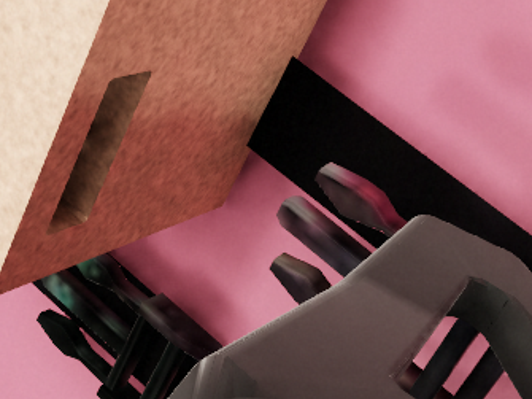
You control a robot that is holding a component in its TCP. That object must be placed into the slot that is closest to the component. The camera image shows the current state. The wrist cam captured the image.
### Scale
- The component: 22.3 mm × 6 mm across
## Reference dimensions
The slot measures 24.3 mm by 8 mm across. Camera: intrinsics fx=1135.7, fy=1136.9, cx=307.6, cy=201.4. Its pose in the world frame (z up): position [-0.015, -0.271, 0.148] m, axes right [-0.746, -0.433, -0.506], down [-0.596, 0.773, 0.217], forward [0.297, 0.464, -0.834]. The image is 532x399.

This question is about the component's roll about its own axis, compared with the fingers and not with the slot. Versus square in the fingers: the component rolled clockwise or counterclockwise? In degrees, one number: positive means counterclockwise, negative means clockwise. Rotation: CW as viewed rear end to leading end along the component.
6.6

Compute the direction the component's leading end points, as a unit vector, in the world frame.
[1.00, -0.02, 0.02]

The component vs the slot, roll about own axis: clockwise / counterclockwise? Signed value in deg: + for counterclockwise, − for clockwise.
6.8

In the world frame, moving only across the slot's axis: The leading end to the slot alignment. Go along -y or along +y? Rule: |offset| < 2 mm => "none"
none

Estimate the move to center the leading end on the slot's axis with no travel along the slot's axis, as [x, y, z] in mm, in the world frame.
[0.0, 0.6, 18.5]

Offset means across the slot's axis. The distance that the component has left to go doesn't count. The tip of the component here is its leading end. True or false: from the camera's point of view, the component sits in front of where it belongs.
False

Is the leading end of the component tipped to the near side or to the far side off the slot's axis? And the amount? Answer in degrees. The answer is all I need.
1.2° to the near side
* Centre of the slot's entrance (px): (97, 154)
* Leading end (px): (284, 205)
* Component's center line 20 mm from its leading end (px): (400, 300)
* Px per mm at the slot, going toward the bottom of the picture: 8.1
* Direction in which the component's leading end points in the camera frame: [-0.75, -0.60, 0.28]
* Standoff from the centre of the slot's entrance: 18.1 mm
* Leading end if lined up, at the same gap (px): (202, 243)
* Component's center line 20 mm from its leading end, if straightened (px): (400, 299)
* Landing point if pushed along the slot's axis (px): (187, 127)
